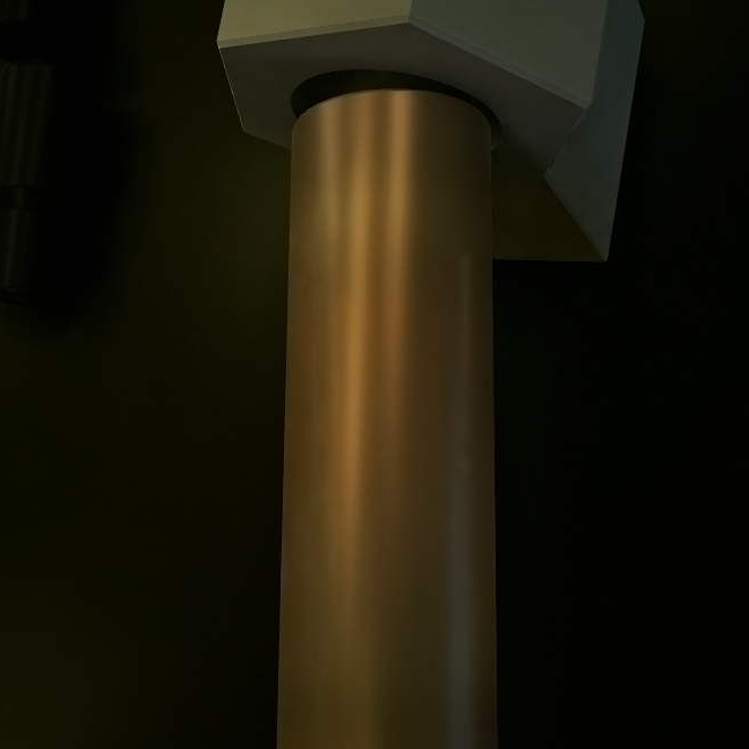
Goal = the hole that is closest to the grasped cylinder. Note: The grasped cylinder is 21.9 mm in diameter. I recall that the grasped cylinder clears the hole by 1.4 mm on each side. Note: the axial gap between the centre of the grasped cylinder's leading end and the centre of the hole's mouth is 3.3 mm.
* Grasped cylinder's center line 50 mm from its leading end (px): [387, 595]
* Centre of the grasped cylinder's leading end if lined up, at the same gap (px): [390, 149]
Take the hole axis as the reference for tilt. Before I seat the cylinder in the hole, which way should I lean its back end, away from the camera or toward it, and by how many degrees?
Away from the camera, by 3 degrees.
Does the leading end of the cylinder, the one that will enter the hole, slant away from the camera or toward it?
away
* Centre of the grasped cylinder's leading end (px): [390, 135]
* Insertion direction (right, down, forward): [0.18, -0.98, 0.10]
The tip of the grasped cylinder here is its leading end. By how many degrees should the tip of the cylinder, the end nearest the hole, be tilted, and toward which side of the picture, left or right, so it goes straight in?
9° to the right
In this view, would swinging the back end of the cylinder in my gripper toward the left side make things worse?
No
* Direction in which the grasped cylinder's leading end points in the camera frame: [0.02, -0.99, 0.15]
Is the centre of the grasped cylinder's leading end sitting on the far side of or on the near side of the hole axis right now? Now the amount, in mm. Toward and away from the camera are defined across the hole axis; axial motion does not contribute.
Near side, 4.1 mm
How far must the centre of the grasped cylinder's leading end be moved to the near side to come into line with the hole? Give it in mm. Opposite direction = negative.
-4.1
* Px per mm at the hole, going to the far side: 3.5
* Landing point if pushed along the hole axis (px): [396, 106]
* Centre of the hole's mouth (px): [395, 121]
